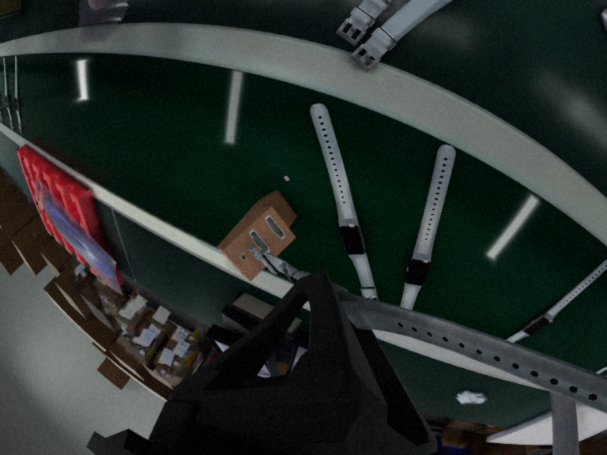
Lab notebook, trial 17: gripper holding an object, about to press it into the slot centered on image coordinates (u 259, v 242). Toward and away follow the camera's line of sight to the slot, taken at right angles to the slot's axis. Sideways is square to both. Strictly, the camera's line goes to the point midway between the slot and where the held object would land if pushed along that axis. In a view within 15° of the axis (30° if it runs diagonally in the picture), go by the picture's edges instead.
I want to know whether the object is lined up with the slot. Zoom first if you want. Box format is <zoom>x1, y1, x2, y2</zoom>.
<zoom>200, 210, 300, 310</zoom>
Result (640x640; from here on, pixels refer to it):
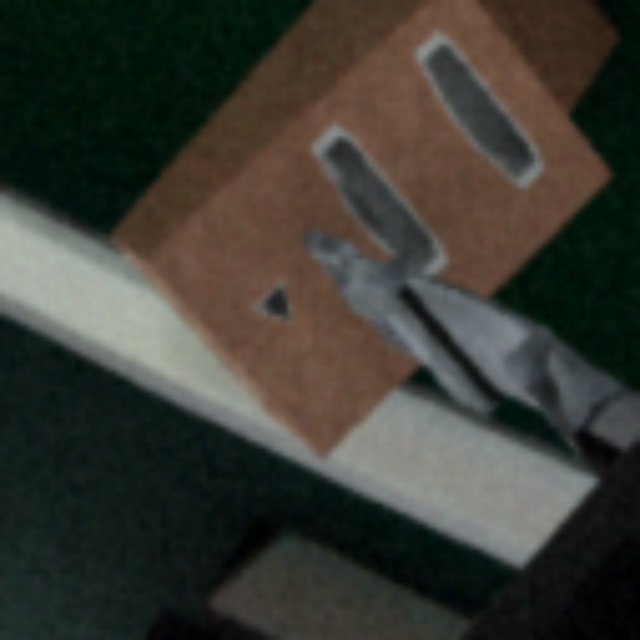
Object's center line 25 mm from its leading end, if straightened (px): (409, 317)
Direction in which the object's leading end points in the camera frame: [-0.46, -0.07, 0.88]
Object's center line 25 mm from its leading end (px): (412, 322)
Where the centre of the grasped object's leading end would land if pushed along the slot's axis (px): (313, 272)
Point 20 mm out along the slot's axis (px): (422, 220)

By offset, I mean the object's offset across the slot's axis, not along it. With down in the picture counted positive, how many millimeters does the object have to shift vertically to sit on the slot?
-12.3 mm

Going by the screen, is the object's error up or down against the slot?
The error is down on the screen.
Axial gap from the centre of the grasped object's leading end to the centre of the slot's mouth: 18.9 mm
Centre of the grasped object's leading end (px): (350, 289)

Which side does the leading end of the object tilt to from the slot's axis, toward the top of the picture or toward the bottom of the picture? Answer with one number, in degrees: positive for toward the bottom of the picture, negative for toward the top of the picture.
-1
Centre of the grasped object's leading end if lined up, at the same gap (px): (420, 219)

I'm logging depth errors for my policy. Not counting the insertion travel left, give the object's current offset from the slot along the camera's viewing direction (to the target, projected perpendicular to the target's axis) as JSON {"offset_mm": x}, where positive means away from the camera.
{"offset_mm": -6.0}

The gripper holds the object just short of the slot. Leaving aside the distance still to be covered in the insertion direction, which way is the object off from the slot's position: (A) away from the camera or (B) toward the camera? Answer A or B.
B
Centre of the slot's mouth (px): (378, 207)
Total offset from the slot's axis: 13.7 mm
